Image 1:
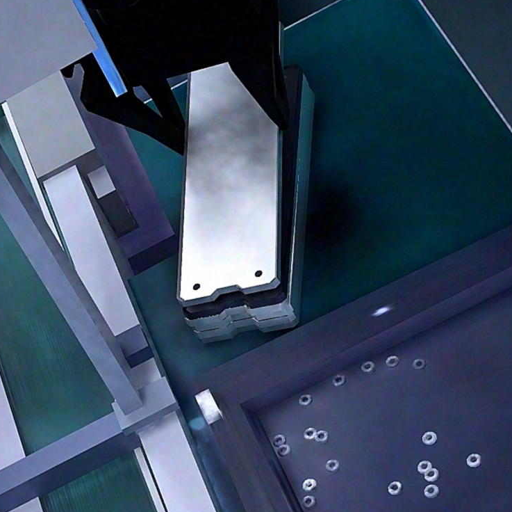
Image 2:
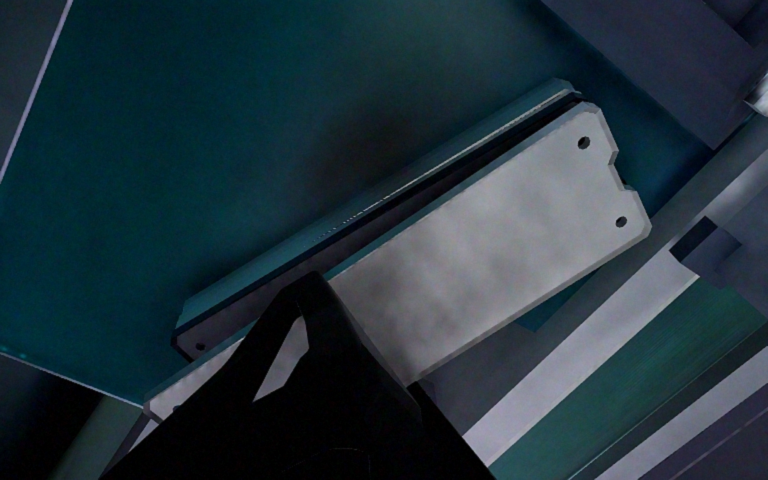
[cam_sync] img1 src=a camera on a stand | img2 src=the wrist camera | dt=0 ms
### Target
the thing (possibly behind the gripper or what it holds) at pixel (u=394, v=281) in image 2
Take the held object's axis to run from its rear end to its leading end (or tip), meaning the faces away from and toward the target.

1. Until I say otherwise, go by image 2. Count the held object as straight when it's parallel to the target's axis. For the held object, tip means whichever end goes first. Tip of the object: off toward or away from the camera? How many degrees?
Away, 2°

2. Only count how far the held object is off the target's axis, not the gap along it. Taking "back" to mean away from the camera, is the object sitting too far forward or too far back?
too far forward

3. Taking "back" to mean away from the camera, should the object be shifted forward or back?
back

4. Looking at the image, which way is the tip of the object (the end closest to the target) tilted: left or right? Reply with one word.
left

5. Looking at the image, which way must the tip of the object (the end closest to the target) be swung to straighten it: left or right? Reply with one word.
right

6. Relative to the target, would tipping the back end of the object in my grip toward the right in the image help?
No
